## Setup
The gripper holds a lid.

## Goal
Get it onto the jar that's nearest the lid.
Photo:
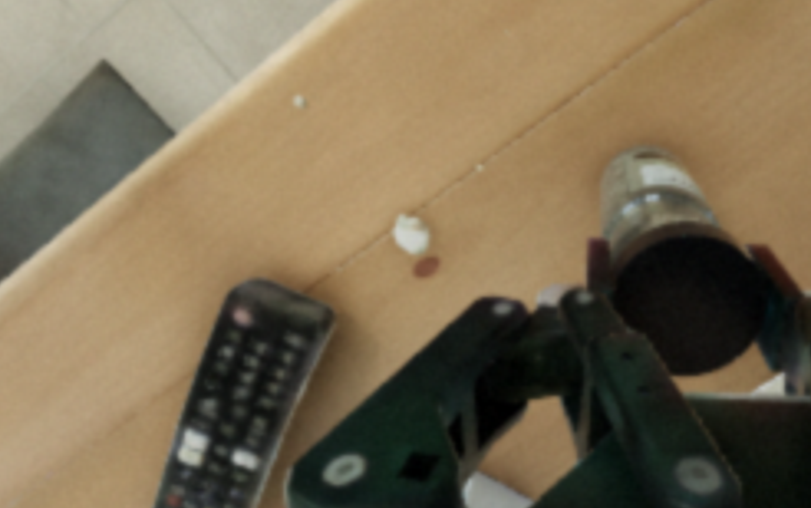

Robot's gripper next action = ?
Move the lid 2.4 mm to the left and 5.8 mm toward the viewer. Then slide it straight on.
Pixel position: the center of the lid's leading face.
[682, 291]
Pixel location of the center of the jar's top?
[667, 271]
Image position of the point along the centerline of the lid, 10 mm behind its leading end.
[687, 308]
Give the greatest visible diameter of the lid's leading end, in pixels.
152 px
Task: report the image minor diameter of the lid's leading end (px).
135 px
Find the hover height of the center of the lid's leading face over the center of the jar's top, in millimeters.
3.2 mm
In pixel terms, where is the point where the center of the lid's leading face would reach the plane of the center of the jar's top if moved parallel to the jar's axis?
[680, 286]
